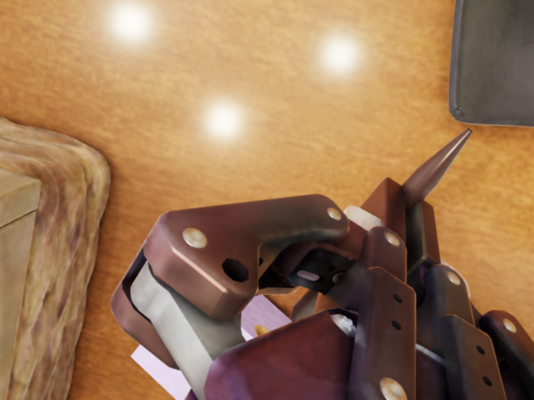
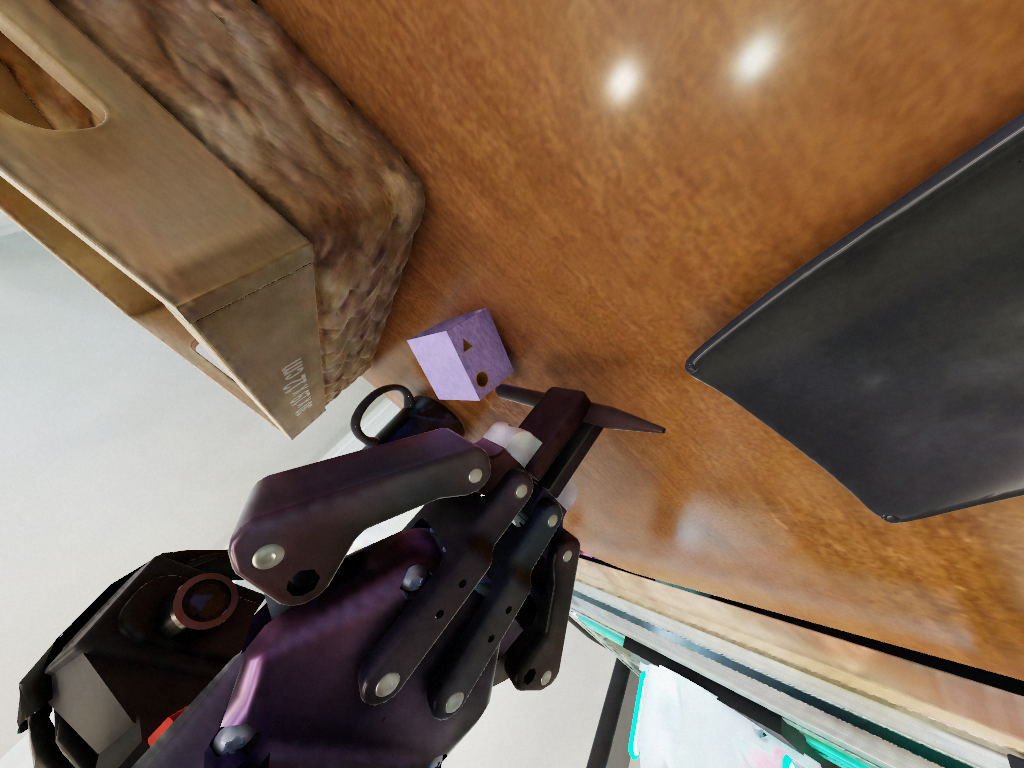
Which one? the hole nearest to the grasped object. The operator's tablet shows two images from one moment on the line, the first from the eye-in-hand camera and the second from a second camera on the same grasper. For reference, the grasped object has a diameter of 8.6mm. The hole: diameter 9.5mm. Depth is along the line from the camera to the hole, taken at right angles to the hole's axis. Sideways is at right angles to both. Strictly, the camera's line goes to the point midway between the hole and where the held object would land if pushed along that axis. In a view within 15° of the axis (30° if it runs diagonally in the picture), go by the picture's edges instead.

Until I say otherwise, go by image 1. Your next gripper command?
Tilt the grasped object's rear end 15 deg to the far side, pivoting on its leading end. Move the grasped object 5.2 mm left and 4.8 mm to the far side. Then guide it straight in.
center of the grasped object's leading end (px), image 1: (295, 319)
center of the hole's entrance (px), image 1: (264, 334)
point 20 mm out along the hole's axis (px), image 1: (294, 302)
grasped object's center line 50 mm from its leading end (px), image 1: (370, 238)
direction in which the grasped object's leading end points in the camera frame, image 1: [-0.51, 0.69, 0.52]
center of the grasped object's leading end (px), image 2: (498, 390)
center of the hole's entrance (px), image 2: (482, 379)
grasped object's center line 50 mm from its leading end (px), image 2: (554, 403)
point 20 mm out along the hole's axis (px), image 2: (504, 378)
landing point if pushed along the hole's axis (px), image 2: (480, 390)
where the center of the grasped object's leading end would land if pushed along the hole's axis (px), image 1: (270, 347)
